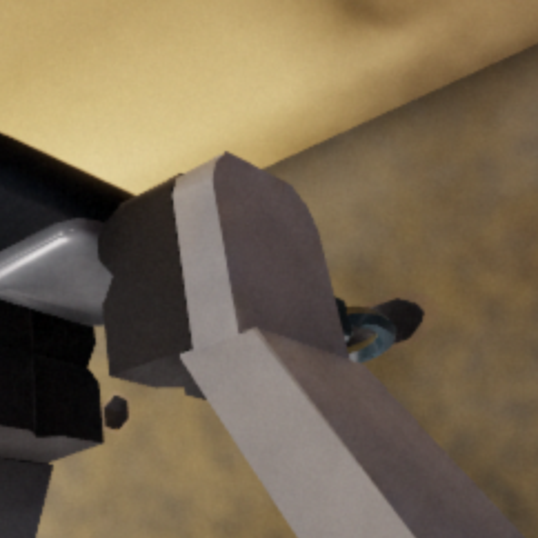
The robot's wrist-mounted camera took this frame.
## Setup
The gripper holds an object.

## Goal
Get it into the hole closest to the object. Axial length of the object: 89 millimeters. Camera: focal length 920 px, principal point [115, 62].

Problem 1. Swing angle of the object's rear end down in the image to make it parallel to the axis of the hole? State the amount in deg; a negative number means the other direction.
-1

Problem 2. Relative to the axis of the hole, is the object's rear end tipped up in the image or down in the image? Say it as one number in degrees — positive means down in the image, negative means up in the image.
+1
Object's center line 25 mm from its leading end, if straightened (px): [271, 318]
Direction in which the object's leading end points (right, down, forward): [0.65, 0.39, 0.65]
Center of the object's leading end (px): [360, 356]
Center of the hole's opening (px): [364, 331]
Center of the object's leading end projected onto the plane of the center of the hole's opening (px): [394, 371]
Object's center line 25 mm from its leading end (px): [272, 322]

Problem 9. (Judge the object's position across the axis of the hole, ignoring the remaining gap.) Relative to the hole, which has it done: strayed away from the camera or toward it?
toward

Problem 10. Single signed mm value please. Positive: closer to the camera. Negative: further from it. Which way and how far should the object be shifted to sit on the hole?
-7.5
